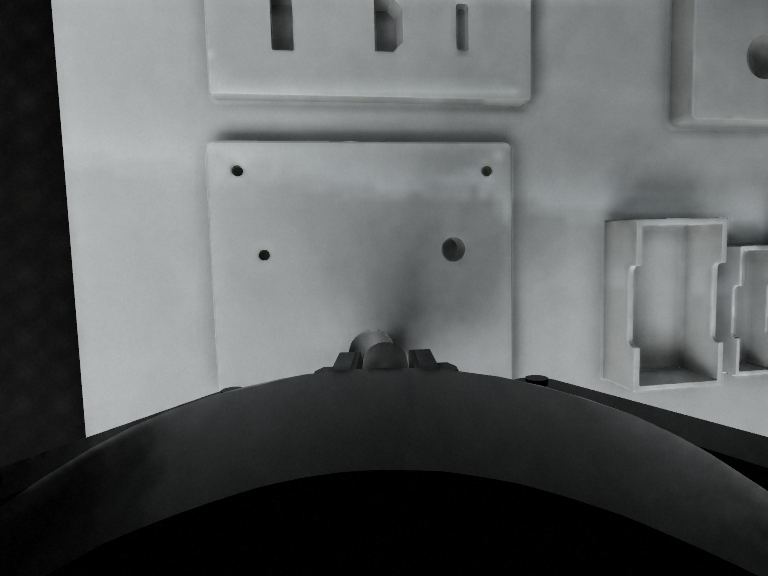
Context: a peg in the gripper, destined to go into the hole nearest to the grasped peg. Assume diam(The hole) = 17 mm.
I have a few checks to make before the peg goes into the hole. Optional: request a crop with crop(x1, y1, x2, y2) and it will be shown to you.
crop(320, 290, 430, 400)
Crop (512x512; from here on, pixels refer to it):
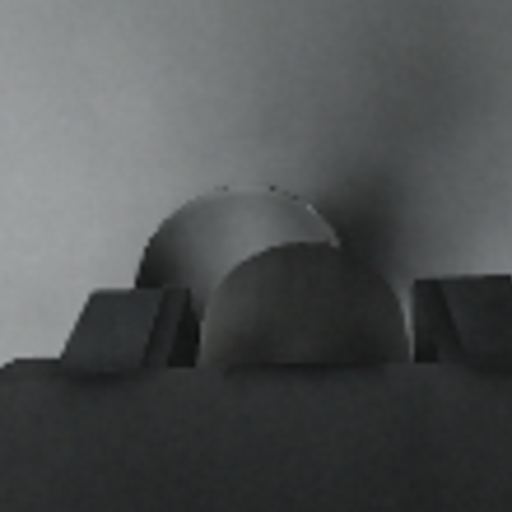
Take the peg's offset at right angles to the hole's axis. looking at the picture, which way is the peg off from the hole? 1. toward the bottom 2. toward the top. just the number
1
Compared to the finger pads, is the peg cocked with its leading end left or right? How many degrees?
0°
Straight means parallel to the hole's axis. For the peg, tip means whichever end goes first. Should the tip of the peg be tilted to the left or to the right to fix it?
The tip should be tilted to the left.
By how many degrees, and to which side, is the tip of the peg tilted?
9° to the right
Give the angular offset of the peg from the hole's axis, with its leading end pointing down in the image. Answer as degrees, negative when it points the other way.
-5
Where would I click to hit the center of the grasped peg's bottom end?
(304, 340)
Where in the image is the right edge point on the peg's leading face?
(407, 341)
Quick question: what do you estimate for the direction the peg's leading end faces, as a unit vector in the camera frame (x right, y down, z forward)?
[0.00, -0.16, 0.99]
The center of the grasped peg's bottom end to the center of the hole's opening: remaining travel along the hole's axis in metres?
Can't tell exactly when looking along the axis: about 0.000 to 0.020 m. A side view would settle it.
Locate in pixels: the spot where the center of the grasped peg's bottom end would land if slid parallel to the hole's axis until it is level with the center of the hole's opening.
(291, 323)
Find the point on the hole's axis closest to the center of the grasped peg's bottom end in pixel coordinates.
(254, 309)
